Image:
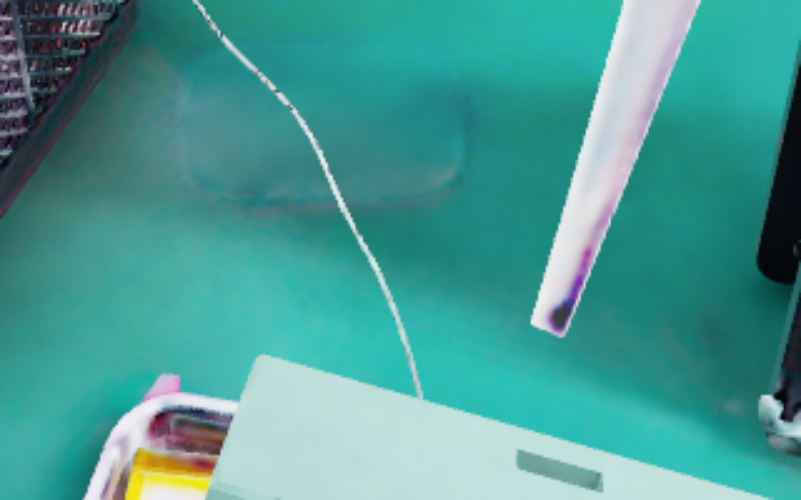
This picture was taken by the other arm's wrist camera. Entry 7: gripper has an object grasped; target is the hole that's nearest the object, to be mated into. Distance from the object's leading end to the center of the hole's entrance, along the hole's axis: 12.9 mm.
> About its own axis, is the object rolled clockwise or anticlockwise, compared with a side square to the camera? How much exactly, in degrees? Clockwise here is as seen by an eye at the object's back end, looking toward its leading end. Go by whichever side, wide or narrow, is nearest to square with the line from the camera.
7° clockwise
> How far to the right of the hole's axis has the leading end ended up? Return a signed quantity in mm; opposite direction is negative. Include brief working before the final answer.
Leading end at [547, 329], hole at [559, 471]
Gap along the axis ≈ 12.9 mm
Pushed straight in, it lands at [501, 473]
Its miss has a component of 54.5 px to the left
Scale that way ≈ 12.71 px/mm
Offset = 54.5 / 12.71 = 4.3 mm
Answer: -4.3
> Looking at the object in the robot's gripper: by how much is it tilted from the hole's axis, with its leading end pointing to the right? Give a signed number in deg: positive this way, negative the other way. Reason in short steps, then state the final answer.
Leading end at [547, 329]
20 mm back along its center line: [627, 93]
If it were straight, that would be at [623, 90]
The difference has a component of 4.8 px to the right
At about 13.71 px/mm, that's 4.8 / 13.71 = 0.4 mm
Its back end leans asin(0.4 / 20) = 1° that way, so its leading end points to the left
Answer: -1
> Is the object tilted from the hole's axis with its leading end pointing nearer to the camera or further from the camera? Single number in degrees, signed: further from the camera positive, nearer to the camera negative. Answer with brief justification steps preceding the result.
If it were straight, the object would be seen about 66° from end-on
It's seen about 65° from end-on
Its back end leans 66 - 65 = 1° nearer to the camera, so its leading end points further from the camera
Answer: 1
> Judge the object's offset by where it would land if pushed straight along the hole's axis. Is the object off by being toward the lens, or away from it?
Toward the lens, 3.7 mm.
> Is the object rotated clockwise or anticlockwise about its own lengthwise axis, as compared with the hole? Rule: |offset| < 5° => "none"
clockwise
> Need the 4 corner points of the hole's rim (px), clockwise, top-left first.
[516, 448], [602, 473], [604, 493], [516, 468]
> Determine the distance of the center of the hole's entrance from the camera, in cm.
13.0 cm
